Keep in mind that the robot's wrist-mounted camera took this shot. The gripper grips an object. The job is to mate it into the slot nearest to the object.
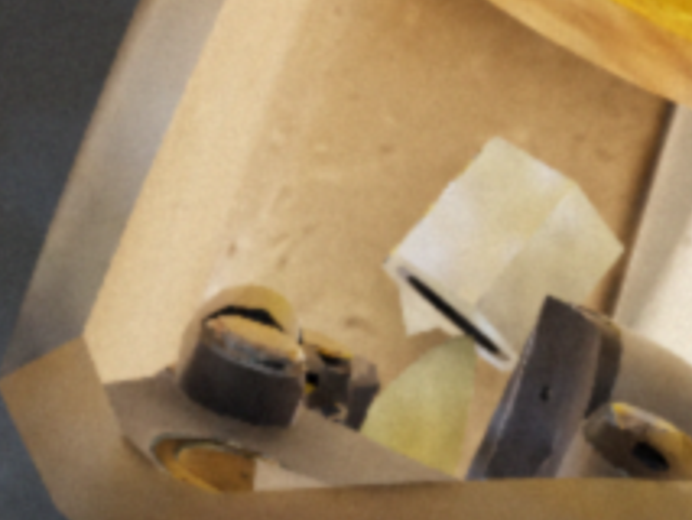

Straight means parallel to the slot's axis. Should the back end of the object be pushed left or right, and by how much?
Left, 9°

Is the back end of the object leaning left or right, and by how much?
Right, 9°

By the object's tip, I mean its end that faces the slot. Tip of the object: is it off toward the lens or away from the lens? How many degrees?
Away from the lens, 10°

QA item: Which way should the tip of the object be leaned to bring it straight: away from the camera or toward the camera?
The tip should be leaned 10° toward the camera.

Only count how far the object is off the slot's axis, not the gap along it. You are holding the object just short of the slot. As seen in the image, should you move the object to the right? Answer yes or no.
No

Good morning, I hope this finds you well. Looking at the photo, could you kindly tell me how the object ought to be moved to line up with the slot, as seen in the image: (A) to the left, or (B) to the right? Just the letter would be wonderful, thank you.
A

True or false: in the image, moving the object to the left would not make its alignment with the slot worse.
True
